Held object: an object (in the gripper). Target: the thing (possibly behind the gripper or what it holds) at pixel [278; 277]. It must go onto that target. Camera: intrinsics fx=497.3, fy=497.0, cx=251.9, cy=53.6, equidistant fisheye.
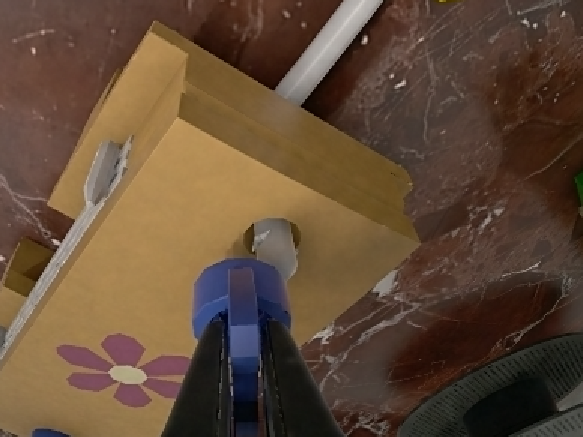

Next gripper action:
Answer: Tilt the object's rear end 5.4 degrees to the far side, pivoting on its leading end. Shift the object 9 mm right and 2 mm to the near side. Then guide it straight on.
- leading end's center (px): (240, 290)
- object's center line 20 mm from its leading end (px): (243, 356)
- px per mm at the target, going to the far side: 2.8
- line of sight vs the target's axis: 48.9 degrees
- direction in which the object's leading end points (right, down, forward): [-0.05, -0.30, 0.95]
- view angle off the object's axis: 44.6 degrees
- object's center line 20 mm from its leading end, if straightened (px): (244, 361)
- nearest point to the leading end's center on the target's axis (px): (279, 280)
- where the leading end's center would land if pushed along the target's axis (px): (240, 286)
